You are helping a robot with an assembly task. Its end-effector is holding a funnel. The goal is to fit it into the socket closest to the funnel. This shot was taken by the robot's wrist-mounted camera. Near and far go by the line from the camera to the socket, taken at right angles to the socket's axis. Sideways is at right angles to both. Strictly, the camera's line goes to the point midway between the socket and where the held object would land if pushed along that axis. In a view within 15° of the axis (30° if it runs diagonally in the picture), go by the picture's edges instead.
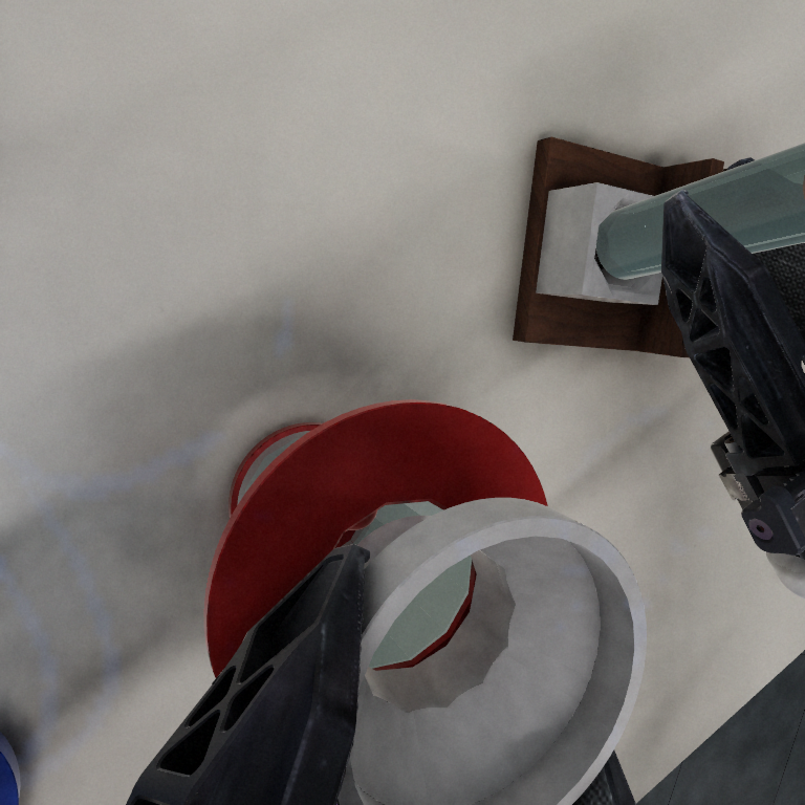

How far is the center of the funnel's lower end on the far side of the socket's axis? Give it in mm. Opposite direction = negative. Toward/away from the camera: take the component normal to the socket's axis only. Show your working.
Leading end at [407, 595], socket at [402, 590]
Gap along the axis ≈ 7.5 mm
Pushed straight in, it lands at [392, 581]
Its miss has a component of 12.7 px towards the camera
Scale that way ≈ 3.44 px/mm
Offset = 12.7 / 3.44 = 3.7 mm
So: -3.7

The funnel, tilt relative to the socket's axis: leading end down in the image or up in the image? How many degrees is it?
1° up

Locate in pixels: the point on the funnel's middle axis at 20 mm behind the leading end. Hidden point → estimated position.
[451, 640]

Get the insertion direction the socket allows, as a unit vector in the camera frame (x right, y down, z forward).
[-0.45, -0.18, 0.87]

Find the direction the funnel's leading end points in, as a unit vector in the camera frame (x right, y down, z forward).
[-0.43, -0.17, 0.89]

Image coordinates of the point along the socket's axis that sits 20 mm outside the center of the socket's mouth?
[445, 631]

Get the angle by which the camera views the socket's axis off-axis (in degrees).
38
